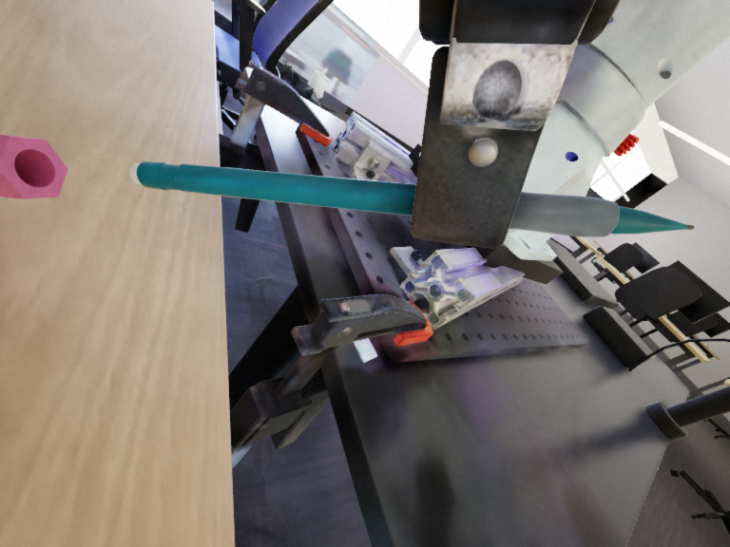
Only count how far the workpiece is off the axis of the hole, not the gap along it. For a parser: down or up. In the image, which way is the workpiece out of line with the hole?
up
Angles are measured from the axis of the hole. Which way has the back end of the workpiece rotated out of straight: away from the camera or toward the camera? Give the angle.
Toward the camera, 8.2°
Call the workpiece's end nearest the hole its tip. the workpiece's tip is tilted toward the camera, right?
no
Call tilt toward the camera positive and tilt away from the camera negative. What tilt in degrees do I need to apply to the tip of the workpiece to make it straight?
+8.2°
